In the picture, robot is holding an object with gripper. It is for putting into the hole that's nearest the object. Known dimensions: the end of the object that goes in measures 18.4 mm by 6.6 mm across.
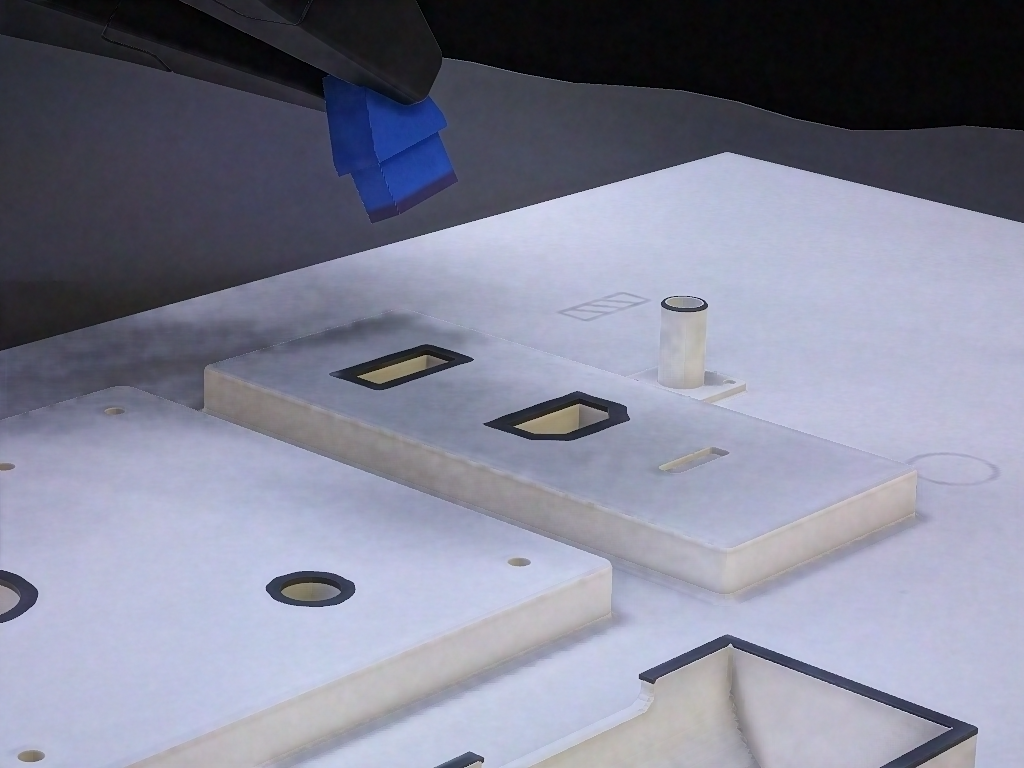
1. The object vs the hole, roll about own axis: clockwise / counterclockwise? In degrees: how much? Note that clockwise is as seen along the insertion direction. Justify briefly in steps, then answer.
Across its lower end, its midline runs from (401, 206) to (429, 197)
Matched to the hole, that would run from (403, 205) to (427, 198)
So it's rolled about 10° counterclockwise
Answer: counterclockwise, 10 degrees
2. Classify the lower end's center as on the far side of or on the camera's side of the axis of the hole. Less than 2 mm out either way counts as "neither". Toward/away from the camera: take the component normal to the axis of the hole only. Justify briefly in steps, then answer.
Lower end at (415, 202), hole at (403, 366)
Gap along the axis ≈ 28.3 mm
Pushed straight in, it lands at (413, 358)
Its miss has a component of 8.4 px away from the camera
Scale that way ≈ 1.84 px/mm
Offset = 8.4 / 1.84 = 4.6 mm
Answer: far side
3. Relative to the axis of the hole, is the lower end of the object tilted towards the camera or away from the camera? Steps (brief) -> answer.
If it were straight, the object would be seen about 74° from end-on
It's seen about 84° from end-on
Its top leans 84 - 74 = 10° away from the camera, so its lower end points towards the camera
Answer: towards
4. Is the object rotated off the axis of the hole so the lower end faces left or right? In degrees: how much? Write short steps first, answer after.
Lower end at (415, 202)
20 mm back along its center line: (370, 94)
If it were straight, that would be at (416, 88)
The difference has a component of 46.5 px left
At about 5.88 px/mm, that's 46.5 / 5.88 = 7.9 mm
Its top leans asin(7.9 / 20) = 23° that way, so its lower end points right
Answer: right, 23 degrees
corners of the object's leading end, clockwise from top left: (371, 223), (430, 190), (458, 181), (399, 214)
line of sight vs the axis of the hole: 71 degrees
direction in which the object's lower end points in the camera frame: [0.38, 0.91, 0.17]
